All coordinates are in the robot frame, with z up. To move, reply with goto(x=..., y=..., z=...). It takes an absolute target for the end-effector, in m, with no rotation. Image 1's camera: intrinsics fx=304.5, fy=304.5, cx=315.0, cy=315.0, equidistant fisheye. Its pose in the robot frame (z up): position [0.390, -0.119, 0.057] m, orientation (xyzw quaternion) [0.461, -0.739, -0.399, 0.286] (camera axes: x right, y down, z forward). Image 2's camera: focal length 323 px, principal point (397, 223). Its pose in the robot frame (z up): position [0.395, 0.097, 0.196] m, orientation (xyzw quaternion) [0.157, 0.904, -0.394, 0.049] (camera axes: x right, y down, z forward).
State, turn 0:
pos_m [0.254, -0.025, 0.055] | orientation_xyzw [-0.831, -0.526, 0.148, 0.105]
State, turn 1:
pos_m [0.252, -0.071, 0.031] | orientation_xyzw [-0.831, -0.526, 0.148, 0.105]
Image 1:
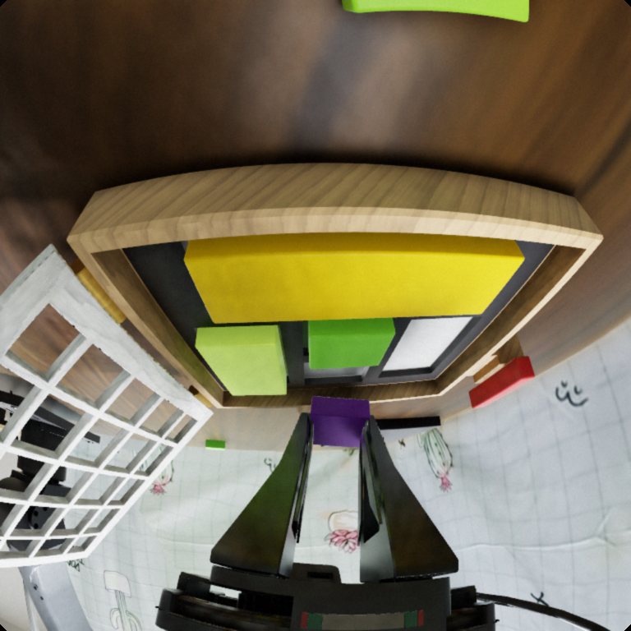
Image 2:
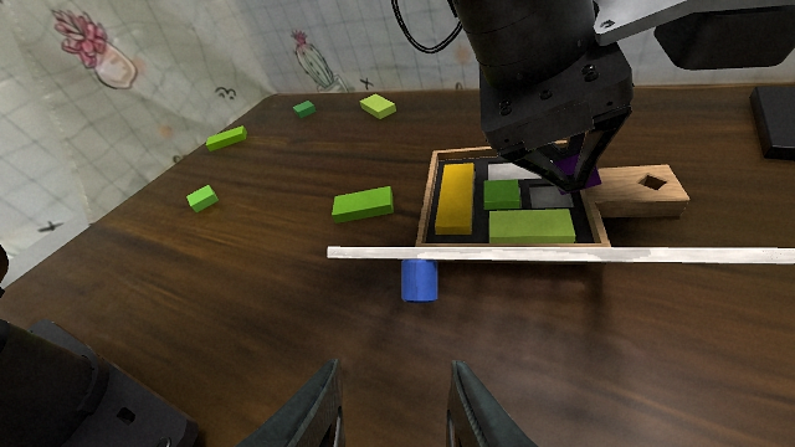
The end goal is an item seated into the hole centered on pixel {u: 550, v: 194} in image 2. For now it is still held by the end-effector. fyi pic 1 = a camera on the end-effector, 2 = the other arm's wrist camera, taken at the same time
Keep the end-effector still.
goto(x=0.252, y=-0.071, z=0.031)

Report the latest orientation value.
[-0.831, -0.526, 0.148, 0.105]
